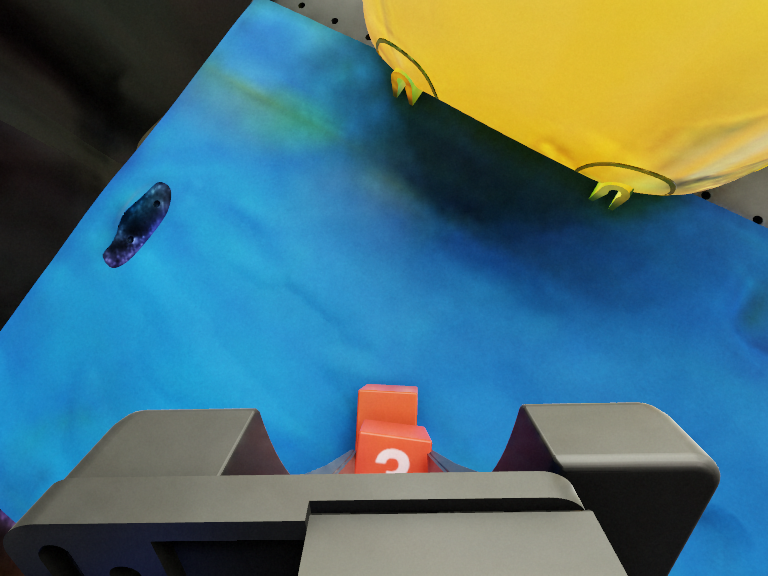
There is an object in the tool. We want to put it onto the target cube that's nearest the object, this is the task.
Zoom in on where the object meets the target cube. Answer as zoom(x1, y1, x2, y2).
zoom(310, 340, 520, 550)
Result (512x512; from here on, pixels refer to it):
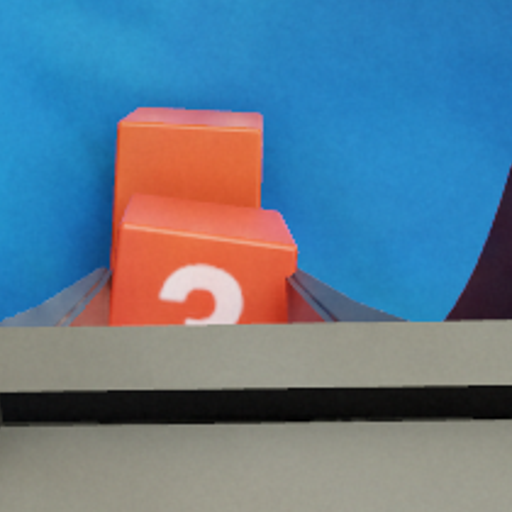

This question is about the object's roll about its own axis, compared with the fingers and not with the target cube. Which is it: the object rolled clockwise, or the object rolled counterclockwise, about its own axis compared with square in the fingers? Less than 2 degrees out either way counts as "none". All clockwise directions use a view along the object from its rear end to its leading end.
clockwise

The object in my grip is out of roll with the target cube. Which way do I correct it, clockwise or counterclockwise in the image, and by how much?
Counterclockwise, by 4°.

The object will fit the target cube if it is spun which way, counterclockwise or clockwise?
counterclockwise

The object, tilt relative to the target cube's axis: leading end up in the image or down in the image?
down

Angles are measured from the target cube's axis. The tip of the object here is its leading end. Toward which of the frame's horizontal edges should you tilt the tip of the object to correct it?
Toward the top edge

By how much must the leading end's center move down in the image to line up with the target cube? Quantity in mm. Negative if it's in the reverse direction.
-14

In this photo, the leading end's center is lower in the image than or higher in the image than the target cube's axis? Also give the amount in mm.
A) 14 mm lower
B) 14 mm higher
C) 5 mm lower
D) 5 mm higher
A
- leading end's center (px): (197, 281)
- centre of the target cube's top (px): (186, 201)
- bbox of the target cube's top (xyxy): [108, 120, 263, 286]
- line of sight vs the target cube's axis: 12 degrees
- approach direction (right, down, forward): [0.09, 0.17, 0.98]
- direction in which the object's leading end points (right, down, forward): [0.02, 0.20, 0.98]

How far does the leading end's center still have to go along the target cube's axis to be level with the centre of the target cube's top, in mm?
Can't tell exactly when looking along the axis: about 0 to 16 mm. A side view would settle it.
